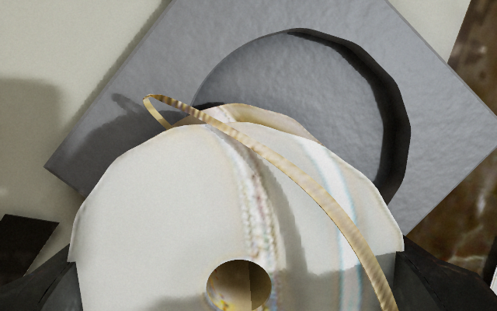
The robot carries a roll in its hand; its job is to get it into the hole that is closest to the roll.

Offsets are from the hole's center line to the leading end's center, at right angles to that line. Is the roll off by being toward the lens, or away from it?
Away from the lens, 14.1 mm.
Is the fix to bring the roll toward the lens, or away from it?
Toward the lens, 14.1 mm.
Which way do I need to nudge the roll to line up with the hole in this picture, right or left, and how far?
Right, 26.5 mm
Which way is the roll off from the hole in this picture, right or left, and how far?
Left, 26.5 mm
